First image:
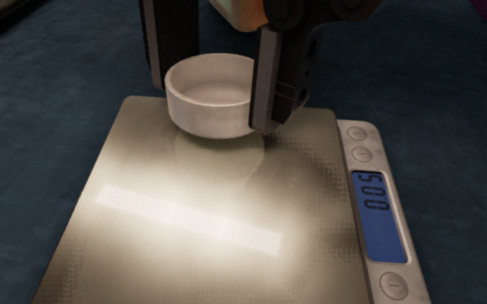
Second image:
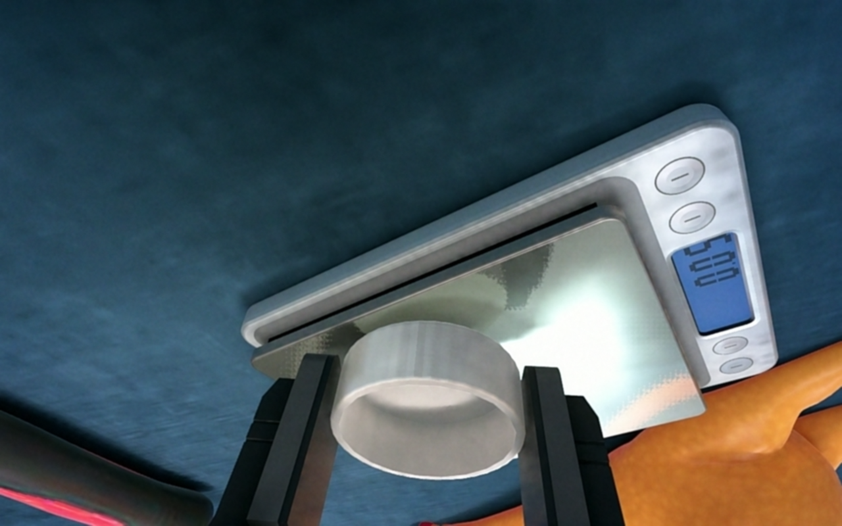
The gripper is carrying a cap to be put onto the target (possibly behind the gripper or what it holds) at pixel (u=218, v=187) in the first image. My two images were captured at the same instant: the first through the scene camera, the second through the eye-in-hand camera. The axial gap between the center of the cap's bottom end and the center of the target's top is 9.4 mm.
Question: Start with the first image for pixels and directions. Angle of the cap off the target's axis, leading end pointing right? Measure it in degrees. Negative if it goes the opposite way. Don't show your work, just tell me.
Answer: 0.5

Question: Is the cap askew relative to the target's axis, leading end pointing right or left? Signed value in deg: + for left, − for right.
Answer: -0.5

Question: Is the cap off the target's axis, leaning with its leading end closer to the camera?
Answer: Yes

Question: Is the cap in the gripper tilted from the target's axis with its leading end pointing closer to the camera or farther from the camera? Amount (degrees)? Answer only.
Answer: 7.3 degrees closer

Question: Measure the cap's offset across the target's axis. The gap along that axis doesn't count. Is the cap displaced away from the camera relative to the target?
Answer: Yes

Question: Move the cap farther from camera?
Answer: No

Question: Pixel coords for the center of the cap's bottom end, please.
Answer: [219, 110]

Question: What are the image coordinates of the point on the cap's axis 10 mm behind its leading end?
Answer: [219, 88]

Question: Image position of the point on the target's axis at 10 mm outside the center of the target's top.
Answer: [218, 170]

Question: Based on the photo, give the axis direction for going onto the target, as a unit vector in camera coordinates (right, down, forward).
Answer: [-0.04, 0.66, 0.75]

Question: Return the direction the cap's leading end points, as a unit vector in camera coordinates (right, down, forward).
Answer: [-0.03, 0.75, 0.66]

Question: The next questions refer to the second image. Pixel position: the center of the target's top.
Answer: [496, 390]

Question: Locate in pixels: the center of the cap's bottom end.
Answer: [431, 374]

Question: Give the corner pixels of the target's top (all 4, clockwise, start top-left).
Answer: [241, 363], [623, 208], [711, 413], [436, 477]

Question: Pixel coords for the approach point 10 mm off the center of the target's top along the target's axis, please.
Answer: [501, 424]

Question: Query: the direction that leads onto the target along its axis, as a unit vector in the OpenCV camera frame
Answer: [-0.01, -0.74, 0.68]

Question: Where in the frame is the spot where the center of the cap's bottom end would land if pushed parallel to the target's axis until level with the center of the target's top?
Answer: [430, 340]

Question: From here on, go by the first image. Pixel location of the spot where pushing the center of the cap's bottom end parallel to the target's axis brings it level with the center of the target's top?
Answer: [219, 126]
